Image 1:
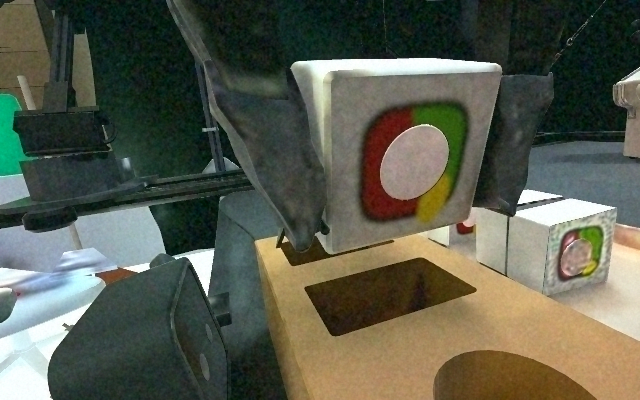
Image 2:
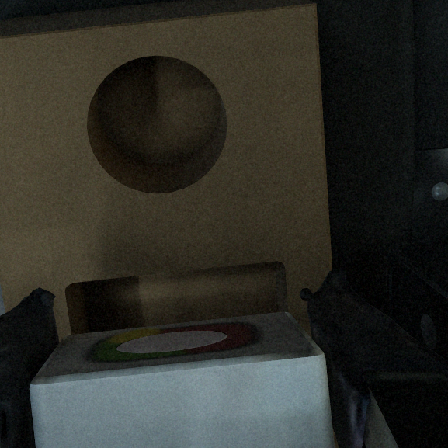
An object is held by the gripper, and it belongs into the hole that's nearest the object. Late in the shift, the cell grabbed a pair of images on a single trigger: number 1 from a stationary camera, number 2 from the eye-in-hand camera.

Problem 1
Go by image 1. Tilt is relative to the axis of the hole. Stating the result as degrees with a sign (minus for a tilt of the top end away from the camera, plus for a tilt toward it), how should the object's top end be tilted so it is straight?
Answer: -13.9°
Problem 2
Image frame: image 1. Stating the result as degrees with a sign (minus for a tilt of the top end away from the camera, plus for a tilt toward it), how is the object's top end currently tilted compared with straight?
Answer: +13.9°
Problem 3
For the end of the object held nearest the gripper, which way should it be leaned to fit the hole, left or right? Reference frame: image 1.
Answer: left
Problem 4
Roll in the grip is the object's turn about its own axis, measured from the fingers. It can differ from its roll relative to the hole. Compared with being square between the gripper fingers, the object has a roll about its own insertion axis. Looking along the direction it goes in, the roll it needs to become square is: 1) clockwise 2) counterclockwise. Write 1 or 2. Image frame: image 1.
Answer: 1
